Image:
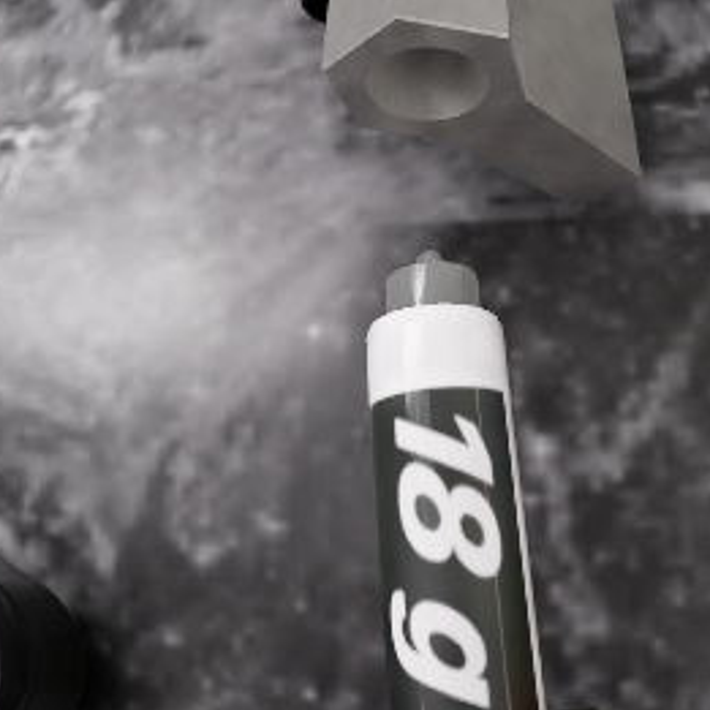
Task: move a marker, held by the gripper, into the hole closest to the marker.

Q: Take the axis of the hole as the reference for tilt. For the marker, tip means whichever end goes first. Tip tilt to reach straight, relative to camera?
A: 2° toward the camera.

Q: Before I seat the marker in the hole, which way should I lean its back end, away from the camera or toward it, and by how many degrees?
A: Away from the camera, by 2 degrees.

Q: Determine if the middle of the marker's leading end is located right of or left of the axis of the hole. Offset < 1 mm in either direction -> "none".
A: none

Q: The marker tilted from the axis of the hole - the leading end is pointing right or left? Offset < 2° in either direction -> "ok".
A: left

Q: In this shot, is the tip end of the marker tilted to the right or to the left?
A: It's tilted to the left.

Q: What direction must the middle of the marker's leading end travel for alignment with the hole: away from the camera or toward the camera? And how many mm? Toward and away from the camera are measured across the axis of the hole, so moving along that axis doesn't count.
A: toward, 1.8 mm

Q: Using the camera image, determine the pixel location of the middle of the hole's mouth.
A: (427, 86)

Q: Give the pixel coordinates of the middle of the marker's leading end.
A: (429, 251)

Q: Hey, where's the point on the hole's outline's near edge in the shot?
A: (427, 47)

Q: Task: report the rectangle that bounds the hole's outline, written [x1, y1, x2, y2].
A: [366, 47, 488, 120]

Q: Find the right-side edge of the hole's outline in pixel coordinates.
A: (488, 86)

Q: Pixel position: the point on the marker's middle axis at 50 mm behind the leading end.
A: (461, 632)

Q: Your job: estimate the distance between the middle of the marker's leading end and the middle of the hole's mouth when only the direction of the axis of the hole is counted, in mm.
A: 26.6 mm

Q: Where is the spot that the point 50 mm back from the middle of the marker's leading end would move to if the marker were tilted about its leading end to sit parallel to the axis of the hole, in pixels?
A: (435, 633)

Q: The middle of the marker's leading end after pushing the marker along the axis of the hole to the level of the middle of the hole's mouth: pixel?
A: (429, 93)
